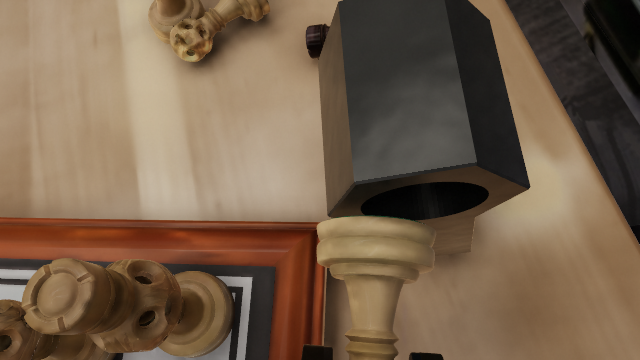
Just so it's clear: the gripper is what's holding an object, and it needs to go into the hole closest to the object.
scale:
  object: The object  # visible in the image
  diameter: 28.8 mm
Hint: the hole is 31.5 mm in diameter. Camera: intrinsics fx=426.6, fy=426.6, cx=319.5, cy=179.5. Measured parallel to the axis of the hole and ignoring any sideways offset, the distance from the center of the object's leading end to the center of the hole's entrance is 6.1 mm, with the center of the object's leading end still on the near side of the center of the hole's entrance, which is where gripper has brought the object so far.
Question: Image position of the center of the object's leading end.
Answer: (375,229)
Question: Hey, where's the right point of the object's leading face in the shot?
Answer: (436,230)
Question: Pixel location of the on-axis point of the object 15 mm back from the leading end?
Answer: (373,292)
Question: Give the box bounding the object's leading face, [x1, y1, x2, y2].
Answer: [316, 214, 436, 240]
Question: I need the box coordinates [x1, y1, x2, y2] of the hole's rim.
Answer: [360, 181, 488, 221]
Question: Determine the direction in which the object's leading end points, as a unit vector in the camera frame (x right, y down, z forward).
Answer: [0.07, -0.94, 0.32]
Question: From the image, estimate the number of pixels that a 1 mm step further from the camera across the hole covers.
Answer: 1.1
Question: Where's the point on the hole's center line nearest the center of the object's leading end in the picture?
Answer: (426,227)
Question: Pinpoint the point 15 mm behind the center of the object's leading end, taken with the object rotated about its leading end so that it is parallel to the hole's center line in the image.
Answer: (381,292)
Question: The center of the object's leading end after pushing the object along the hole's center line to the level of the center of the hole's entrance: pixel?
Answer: (373,205)
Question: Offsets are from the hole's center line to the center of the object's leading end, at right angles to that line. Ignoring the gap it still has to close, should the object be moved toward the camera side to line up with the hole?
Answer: No
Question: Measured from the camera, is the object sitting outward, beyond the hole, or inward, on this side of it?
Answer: Inward
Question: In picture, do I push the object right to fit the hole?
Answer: Yes
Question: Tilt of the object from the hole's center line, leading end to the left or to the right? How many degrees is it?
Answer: Right, 8°
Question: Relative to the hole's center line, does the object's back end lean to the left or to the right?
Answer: Left
